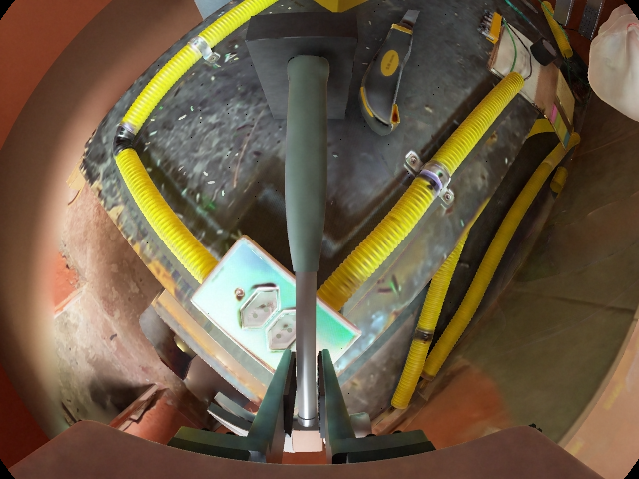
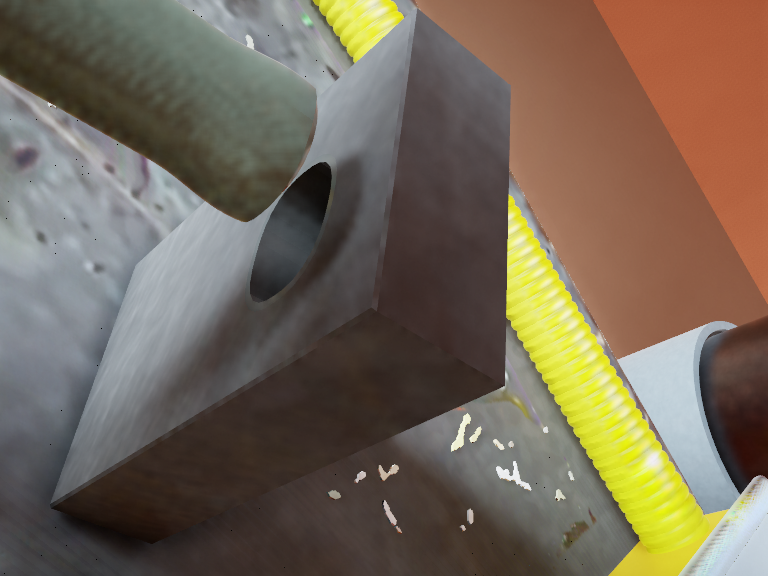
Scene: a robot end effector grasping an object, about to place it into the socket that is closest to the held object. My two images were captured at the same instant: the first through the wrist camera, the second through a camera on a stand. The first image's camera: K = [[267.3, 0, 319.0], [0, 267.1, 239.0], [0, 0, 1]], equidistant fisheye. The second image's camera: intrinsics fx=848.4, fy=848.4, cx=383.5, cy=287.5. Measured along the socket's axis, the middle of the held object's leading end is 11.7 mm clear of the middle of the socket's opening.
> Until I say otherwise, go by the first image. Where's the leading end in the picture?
(308, 63)
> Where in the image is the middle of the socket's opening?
(308, 64)
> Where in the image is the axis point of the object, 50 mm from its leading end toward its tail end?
(306, 133)
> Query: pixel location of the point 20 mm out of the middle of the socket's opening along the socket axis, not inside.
(307, 87)
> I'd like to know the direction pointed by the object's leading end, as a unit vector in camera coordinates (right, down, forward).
[0.01, -1.00, 0.03]
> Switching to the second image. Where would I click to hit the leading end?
(284, 158)
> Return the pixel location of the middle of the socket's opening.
(290, 230)
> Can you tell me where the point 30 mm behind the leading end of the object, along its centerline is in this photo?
(113, 49)
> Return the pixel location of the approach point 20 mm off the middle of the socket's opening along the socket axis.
(193, 172)
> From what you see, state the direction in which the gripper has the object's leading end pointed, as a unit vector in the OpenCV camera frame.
[0.76, 0.45, 0.47]
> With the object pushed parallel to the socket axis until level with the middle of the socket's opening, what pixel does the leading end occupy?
(342, 195)
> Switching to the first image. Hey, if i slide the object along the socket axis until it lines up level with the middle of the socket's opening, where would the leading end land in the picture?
(309, 50)
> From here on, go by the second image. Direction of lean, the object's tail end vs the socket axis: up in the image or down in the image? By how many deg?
0°
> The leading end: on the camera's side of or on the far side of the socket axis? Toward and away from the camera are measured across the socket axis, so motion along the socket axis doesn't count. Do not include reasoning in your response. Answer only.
Camera's side
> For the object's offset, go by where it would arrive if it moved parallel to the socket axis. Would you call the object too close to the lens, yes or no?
Yes
